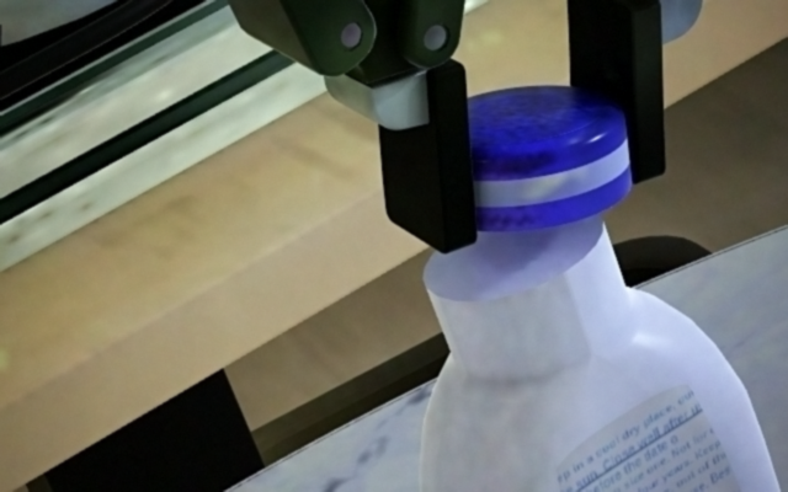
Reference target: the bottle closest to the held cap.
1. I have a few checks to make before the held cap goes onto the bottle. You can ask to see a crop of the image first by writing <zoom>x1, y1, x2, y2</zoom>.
<zoom>330, 0, 720, 390</zoom>
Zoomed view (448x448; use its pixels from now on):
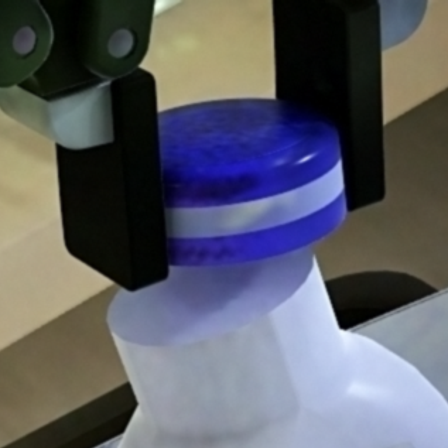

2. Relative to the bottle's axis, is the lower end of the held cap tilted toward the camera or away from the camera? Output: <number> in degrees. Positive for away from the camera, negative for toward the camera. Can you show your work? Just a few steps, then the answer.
Lower end at (227, 223)
10 mm back along its center line: (220, 167)
If it were straight, that would be at (209, 172)
The difference has a component of 2.0 px away from the camera
At about 2.52 px/mm, that's 2.0 / 2.52 = 0.8 mm
Its top leans asin(0.8 / 10) = 5° that way, so its lower end points toward the camera
Answer: -5

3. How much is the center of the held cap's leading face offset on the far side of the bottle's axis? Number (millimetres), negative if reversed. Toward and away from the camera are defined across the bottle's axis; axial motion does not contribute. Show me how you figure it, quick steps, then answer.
Lower end at (227, 223), bottle at (208, 286)
Gap along the axis ≈ 8.2 mm
Pushed straight on, it lands at (242, 265)
Its miss has a component of 8.3 px away from the camera
Scale that way ≈ 2.66 px/mm
Offset = 8.3 / 2.66 = 3.1 mm
Answer: 3.1

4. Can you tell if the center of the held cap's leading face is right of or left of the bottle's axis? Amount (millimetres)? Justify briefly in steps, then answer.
Lower end at (227, 223), bottle at (208, 286)
Gap along the axis ≈ 8.2 mm
Pushed straight on, it lands at (242, 265)
Its miss has a component of 38.5 px right
Scale that way ≈ 6.0 px/mm
Offset = 38.5 / 6.0 = 6.4 mm
Answer: right, 6.4 mm
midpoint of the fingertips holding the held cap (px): (224, 233)
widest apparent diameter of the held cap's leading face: 238 px
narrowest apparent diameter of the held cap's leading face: 83 px
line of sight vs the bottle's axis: 64°
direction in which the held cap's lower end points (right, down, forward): [0.13, 0.93, 0.36]
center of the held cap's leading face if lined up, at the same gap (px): (193, 244)
